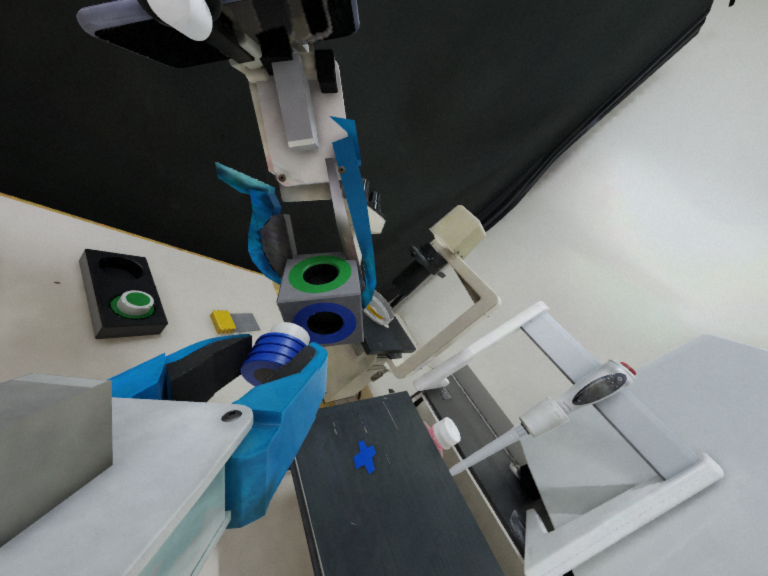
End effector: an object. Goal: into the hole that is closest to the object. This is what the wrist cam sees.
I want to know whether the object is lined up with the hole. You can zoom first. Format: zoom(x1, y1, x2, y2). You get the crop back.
zoom(220, 220, 420, 420)
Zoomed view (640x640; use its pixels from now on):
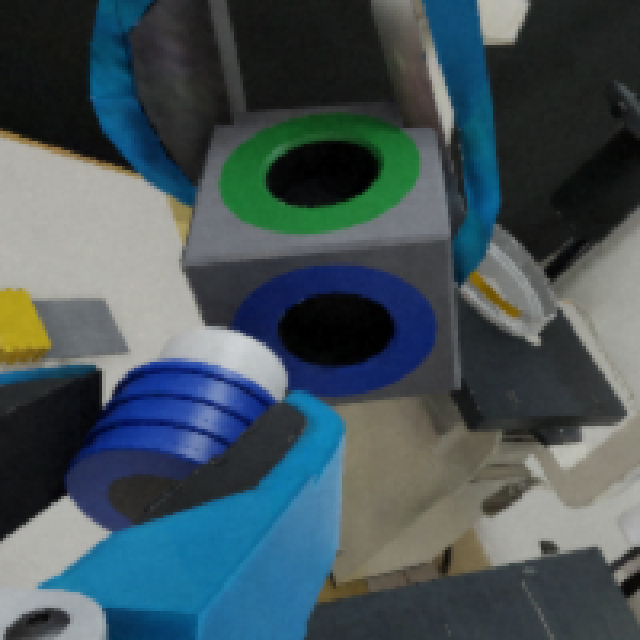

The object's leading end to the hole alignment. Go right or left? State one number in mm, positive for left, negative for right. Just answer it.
-28.3

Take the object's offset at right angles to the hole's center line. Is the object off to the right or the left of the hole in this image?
The left

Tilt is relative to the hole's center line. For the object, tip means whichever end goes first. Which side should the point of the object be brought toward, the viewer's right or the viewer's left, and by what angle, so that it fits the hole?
The viewer's left, 13°

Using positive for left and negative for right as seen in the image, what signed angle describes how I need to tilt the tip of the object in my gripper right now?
13°

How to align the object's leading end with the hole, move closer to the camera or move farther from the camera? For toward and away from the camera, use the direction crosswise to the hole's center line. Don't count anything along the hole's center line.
Farther
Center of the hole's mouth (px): (336, 335)
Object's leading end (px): (226, 367)
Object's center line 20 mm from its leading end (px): (196, 432)
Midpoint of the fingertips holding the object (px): (196, 442)
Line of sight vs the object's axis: 54 degrees
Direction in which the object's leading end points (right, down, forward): [0.05, -0.62, 0.78]
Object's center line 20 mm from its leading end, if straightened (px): (216, 433)
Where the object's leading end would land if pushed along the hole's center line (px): (233, 318)
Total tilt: 13 degrees
